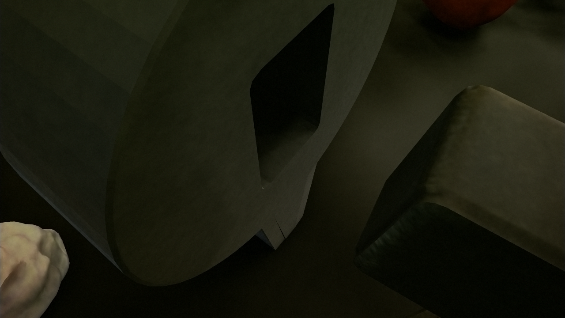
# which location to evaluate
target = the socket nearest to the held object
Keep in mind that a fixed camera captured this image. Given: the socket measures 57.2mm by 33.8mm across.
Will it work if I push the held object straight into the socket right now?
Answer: Not yet. Swing the held object's back end 5° down in the image and 9° toward the camera, pivoting on its leading end. Move the held object 2.7 mm up in the image and 10.6 mm away from the camera. Then slide it straight in.

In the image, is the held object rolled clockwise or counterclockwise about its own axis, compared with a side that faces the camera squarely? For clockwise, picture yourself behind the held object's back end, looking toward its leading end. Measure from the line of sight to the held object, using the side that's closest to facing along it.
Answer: Clockwise

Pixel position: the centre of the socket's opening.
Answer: [293, 110]

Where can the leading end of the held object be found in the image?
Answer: [394, 185]

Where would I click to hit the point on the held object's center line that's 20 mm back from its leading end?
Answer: [472, 225]

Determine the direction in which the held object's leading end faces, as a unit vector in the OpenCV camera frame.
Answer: [-0.87, -0.46, 0.16]

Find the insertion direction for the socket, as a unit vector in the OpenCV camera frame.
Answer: [-0.79, -0.53, 0.31]

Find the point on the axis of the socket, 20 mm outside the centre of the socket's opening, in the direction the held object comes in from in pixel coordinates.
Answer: [350, 145]

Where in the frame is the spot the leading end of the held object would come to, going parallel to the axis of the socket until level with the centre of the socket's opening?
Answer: [276, 111]

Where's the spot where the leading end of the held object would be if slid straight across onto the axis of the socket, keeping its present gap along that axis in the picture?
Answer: [401, 177]

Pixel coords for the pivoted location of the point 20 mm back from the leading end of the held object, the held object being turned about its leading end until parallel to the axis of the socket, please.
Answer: [471, 233]
